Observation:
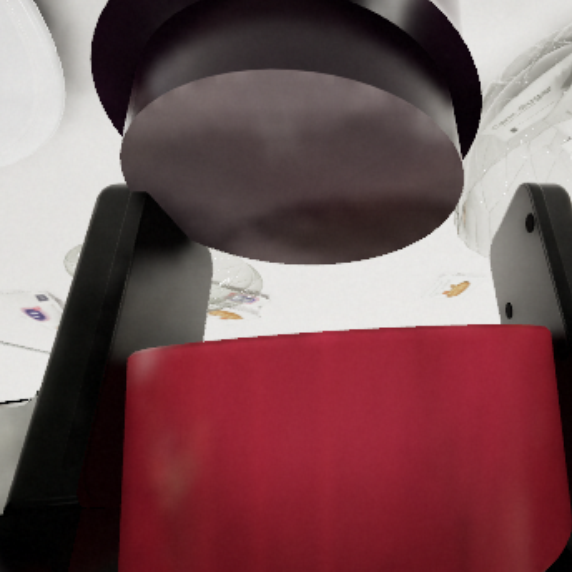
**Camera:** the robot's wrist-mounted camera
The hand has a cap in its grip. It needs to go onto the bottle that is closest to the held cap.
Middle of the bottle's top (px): [309, 200]
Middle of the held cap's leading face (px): [356, 344]
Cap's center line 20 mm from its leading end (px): [362, 507]
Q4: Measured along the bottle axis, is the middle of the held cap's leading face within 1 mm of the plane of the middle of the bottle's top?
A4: No
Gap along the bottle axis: 19 mm
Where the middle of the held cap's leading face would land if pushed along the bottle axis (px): [350, 220]
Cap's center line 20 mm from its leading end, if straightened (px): [364, 514]
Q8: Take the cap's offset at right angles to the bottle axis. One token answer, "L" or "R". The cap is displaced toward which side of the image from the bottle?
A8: R
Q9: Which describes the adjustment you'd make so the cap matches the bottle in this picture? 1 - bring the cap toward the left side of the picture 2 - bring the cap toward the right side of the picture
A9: 1
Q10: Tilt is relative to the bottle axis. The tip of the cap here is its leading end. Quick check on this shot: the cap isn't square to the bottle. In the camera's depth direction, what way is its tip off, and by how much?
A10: Toward the camera, 11°
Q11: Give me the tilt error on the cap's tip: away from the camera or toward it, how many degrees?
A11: Toward the camera, 11°
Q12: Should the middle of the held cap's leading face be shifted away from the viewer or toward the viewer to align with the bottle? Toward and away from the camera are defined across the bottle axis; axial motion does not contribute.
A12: Toward
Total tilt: 11 degrees
